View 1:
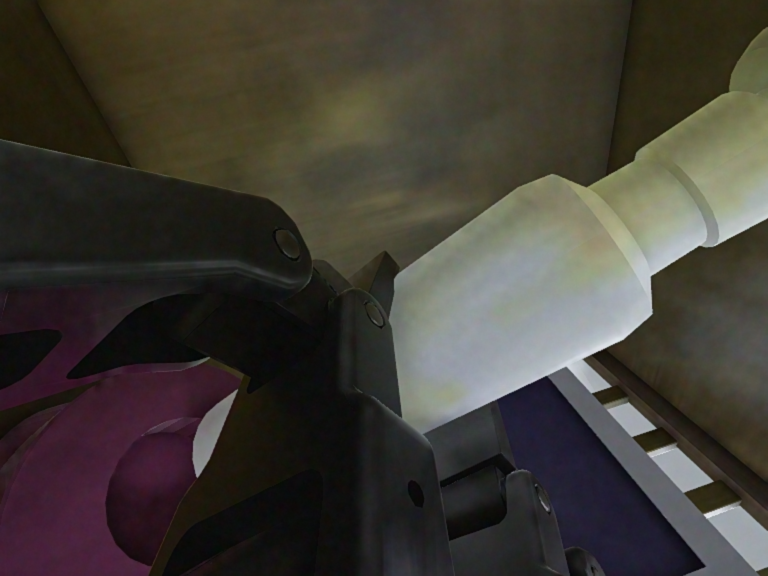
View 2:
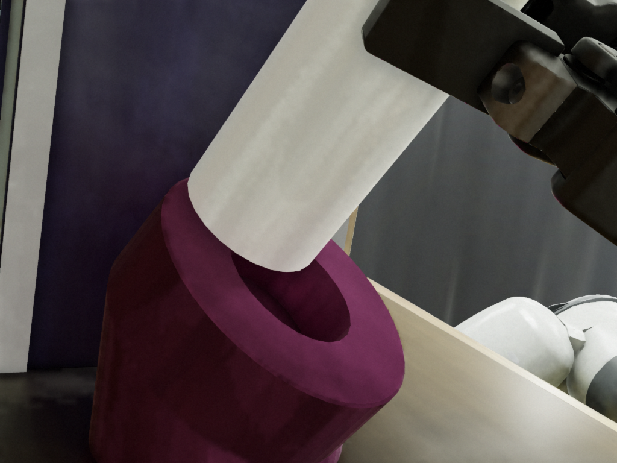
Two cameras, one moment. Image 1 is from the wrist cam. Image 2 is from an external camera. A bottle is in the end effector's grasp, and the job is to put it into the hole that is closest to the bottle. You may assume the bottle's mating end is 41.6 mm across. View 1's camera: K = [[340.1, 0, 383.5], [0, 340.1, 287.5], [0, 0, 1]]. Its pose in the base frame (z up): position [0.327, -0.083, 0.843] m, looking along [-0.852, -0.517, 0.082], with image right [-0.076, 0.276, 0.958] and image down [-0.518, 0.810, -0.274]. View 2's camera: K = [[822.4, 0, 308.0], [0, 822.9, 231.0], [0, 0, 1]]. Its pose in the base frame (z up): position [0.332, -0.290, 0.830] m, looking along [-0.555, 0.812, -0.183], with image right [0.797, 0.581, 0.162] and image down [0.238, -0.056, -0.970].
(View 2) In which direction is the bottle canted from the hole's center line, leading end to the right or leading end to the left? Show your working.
Leading end at (252, 216)
50 mm back along its center line: (356, 77)
If it were straight, that would be at (367, 81)
The difference has a component of 9.7 px to the left
At about 3.98 px/mm, that's 9.7 / 3.98 = 2.4 mm
Its rear end leans asin(2.4 / 50) = 3° that way, so its leading end points to the right
Final answer: right

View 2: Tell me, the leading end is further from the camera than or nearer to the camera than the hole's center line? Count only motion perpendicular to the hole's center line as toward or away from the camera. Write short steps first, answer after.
View 2: leading end at (252, 216), hole at (291, 281)
View 1: leading end at (248, 449), hole at (186, 483)
Let g be the gap along the axis, d the offset away from view 2's camera, and s the offset to the right in view 2
s ≈ -20.3 mm
In view 2 it looks 5.7 mm out along the axis: 0.89 g + 0.46 d + 0.02 s = 5.7
In view 1 it looks -2.9 mm across the axis (down is positive): 0.98 d + 0.2 s = -2.9
Solving: g = 6.2 mm, d = 1.2 mm
Final answer: further

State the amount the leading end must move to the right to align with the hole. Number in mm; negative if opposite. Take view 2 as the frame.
20.3

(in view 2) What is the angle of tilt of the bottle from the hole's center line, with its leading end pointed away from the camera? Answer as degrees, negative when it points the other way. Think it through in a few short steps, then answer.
If it were straight, the bottle would be seen about 64° from end-on
It's seen about 60° from end-on
Its rear end leans 64 - 60 = 4° nearer to the camera, so its leading end points further from the camera
Final answer: 4
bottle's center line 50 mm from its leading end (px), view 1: (344, 394)
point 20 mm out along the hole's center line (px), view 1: (220, 469)
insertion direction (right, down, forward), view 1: [-0.77, 0.46, 0.44]
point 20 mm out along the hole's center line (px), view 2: (336, 232)
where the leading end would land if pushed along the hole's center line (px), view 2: (238, 232)
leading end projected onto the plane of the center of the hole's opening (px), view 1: (238, 453)

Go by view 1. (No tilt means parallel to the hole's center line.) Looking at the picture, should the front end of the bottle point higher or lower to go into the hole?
higher

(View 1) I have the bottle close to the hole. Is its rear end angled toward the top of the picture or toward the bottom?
Top
